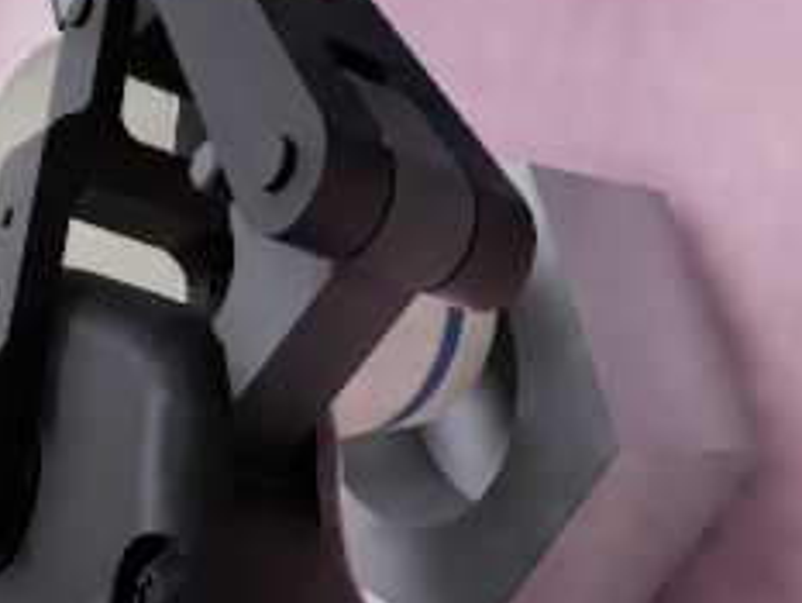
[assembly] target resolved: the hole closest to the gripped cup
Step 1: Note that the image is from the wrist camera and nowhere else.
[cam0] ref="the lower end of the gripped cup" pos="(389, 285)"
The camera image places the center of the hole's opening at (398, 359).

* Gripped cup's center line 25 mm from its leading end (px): (303, 273)
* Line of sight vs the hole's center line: 43 degrees
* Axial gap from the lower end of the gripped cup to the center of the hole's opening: 6.7 mm
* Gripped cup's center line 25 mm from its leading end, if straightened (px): (296, 275)
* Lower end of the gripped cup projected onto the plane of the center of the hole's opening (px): (412, 288)
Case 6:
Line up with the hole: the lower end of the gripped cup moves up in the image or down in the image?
Down
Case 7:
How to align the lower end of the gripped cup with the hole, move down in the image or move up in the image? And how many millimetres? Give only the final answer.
14.0 mm down
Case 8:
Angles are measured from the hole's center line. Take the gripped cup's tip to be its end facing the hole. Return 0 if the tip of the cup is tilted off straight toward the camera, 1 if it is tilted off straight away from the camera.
1
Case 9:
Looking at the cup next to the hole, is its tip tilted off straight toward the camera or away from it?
Its tip is tilted off away from the camera.
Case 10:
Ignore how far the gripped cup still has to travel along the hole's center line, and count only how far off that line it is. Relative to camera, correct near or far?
Far
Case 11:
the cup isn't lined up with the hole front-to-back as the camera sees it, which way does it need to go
back, away from the camera
